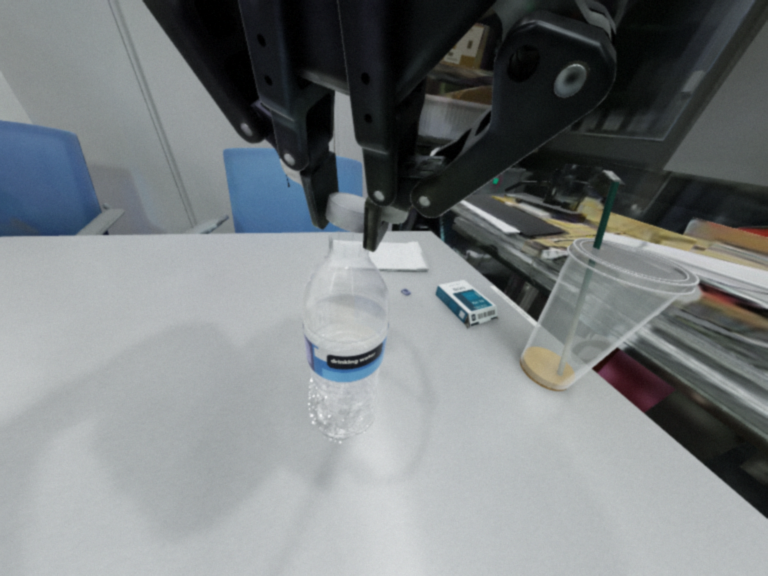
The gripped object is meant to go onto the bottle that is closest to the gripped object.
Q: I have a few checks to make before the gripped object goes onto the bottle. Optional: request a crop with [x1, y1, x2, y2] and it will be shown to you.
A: [290, 160, 390, 260]
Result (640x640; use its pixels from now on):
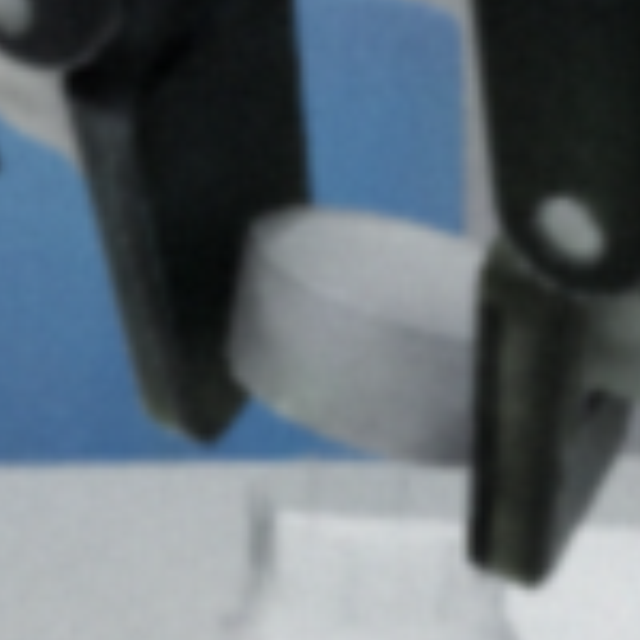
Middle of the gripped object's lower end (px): [390, 397]
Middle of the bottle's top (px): [377, 496]
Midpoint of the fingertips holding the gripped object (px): [389, 436]
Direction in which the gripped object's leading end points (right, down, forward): [-0.30, 0.78, 0.55]
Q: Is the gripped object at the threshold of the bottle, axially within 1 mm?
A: No
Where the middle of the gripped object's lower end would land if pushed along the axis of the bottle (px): [387, 484]
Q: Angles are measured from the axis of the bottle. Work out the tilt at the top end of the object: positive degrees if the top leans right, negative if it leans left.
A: +11.0°
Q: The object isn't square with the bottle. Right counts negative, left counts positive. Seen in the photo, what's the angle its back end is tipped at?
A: -11.0°
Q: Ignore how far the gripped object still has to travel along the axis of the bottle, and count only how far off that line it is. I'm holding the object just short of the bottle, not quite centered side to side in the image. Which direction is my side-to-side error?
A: Rightward.
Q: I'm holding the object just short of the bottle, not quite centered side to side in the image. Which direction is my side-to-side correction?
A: Leftward.
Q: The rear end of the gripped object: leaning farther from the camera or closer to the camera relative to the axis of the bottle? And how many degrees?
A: Closer, 1.6°
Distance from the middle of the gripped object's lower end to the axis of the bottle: 3.2 mm
